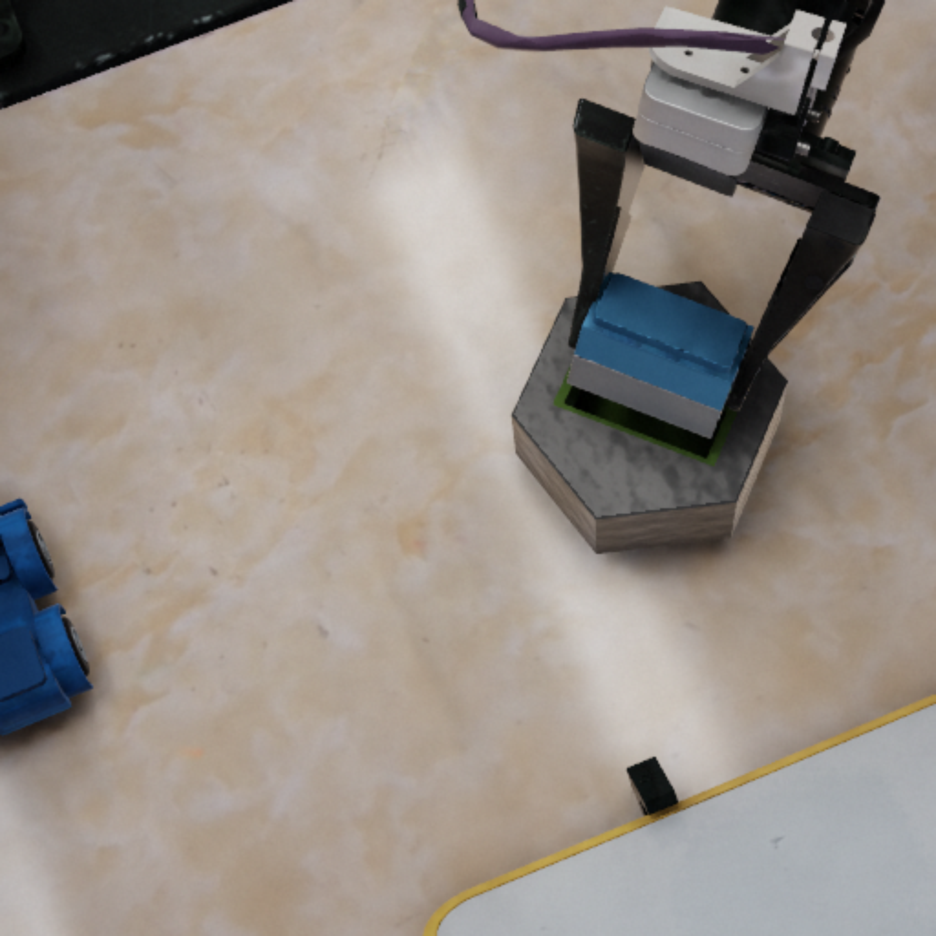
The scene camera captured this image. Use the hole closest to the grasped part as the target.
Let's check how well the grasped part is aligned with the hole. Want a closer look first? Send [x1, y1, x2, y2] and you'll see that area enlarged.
[490, 180, 850, 540]
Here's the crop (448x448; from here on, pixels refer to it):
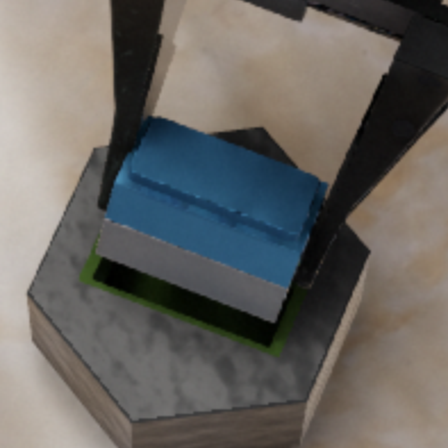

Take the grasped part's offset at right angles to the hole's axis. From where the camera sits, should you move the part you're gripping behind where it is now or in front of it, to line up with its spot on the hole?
In front

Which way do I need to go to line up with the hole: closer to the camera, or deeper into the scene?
Closer to the camera.

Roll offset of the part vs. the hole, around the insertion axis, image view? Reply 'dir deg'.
ccw 2

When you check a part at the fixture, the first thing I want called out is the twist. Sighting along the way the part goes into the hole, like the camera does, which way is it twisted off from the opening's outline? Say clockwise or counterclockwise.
counterclockwise

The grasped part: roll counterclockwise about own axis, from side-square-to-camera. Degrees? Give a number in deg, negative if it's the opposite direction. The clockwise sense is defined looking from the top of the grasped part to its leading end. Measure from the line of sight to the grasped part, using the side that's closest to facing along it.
-4

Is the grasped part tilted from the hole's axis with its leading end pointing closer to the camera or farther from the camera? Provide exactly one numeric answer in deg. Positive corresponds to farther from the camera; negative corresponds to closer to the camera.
-16

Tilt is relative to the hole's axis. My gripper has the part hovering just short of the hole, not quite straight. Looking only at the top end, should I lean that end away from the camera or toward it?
Toward the camera.

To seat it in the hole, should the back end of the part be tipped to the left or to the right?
left

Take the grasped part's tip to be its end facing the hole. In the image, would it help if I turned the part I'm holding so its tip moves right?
Yes

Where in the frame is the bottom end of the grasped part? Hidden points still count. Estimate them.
[199, 254]

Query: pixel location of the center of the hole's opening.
[198, 271]

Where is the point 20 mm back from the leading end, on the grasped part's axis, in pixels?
[211, 217]

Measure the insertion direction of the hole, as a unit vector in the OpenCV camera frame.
[0.06, 0.34, 0.94]

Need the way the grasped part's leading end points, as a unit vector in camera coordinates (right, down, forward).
[-0.13, 0.57, 0.81]

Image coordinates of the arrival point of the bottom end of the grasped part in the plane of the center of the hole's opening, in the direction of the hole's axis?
[198, 267]

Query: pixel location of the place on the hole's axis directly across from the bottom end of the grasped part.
[198, 258]
